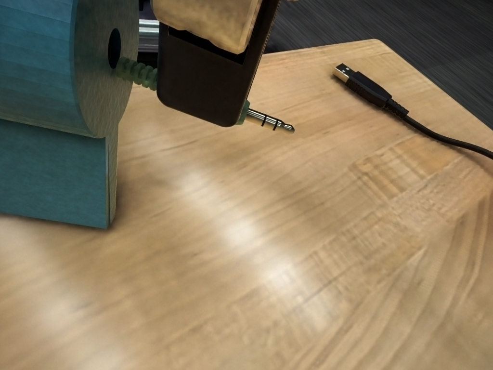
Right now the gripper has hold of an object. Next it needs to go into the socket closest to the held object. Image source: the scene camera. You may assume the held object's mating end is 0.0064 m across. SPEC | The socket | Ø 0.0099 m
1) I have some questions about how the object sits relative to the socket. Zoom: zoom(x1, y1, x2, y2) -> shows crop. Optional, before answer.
zoom(70, 0, 180, 110)
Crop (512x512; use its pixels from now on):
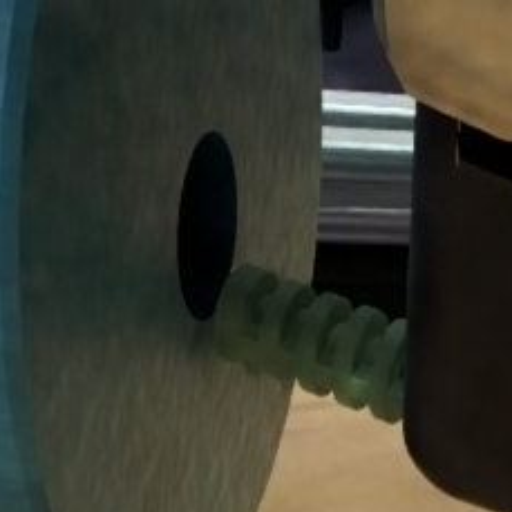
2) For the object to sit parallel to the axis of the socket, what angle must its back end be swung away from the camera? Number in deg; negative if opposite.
+6
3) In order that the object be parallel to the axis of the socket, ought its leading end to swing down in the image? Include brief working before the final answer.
Leading end at [236, 311]
10 mm back along its center line: [401, 373]
If it were straight, that would be at [409, 354]
The difference has a component of 20.2 px down in the image
At about 17.61 px/mm, that's 20.2 / 17.61 = 1.1 mm
Its back end leans asin(1.1 / 10) = 6° that way, so its leading end points up in the image
So: Yes
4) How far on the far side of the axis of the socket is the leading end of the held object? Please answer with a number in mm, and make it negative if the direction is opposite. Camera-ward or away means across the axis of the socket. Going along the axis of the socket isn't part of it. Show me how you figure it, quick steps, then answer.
Leading end at [236, 311], socket at [208, 228]
Gap along the axis ≈ 1.2 mm
Pushed straight in, it lands at [215, 306]
Its miss has a component of 13.8 px away from the camera
Scale that way ≈ 5.83 px/mm
Offset = 13.8 / 5.83 = 2.4 mm
So: +2.4
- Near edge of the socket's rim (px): [177, 218]
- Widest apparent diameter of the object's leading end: 101 px
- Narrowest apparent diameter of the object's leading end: 41 px
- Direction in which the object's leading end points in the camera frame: [-0.94, -0.33, -0.09]
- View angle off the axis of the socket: 73 degrees
